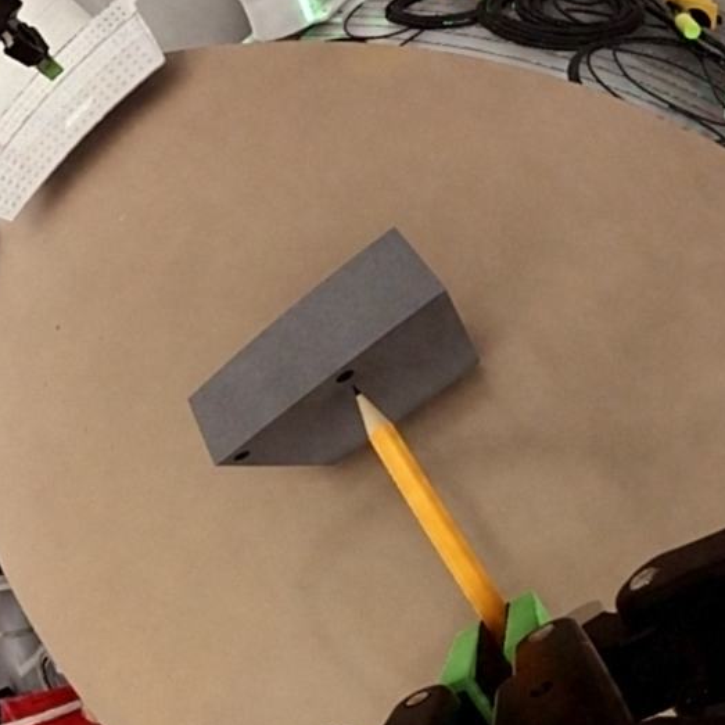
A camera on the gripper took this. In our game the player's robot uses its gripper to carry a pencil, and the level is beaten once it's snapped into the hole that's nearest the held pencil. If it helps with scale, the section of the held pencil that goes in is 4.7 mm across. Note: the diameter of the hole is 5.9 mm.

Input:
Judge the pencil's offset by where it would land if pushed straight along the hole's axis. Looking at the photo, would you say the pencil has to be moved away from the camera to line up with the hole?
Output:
No
